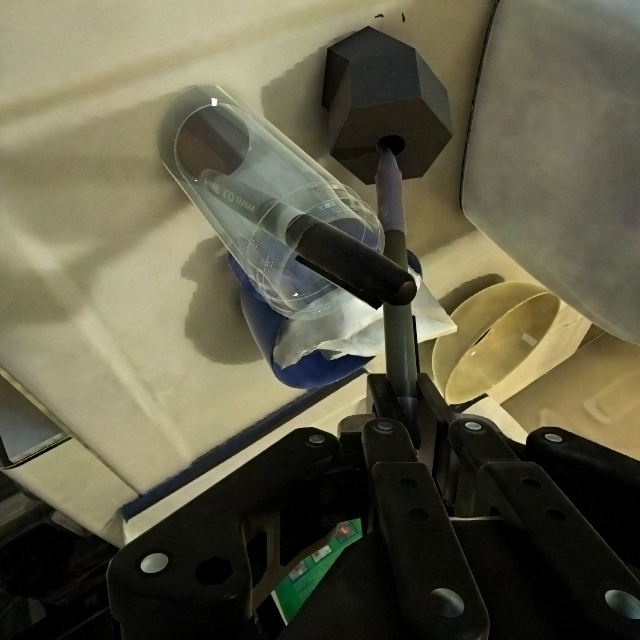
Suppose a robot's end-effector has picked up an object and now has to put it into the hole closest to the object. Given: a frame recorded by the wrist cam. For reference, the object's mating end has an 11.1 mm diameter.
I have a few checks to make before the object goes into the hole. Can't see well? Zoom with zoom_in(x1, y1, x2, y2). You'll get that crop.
zoom_in(310, 120, 430, 240)
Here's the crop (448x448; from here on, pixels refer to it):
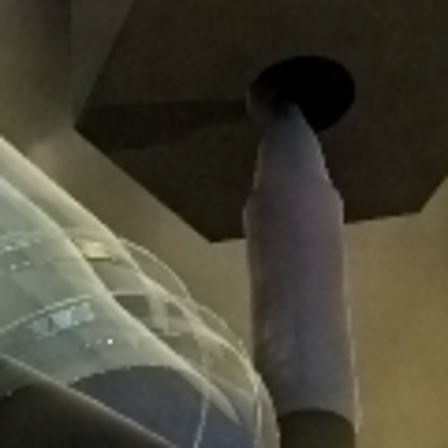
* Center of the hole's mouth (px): (300, 97)
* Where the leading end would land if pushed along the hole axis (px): (285, 98)

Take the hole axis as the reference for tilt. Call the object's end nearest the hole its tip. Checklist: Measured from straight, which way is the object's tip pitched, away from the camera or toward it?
The tip is pitched 3.1° away from the camera.

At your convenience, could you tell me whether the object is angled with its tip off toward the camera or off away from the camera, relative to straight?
Away
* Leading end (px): (286, 110)
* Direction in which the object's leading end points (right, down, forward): [0.02, -0.89, 0.46]
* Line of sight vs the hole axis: 45.9°

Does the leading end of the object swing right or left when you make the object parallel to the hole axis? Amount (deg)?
0.7° left
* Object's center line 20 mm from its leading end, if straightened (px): (297, 244)
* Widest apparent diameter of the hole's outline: 110 px
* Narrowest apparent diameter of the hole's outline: 79 px
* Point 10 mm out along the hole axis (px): (306, 162)
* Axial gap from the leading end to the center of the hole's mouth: 1.8 mm
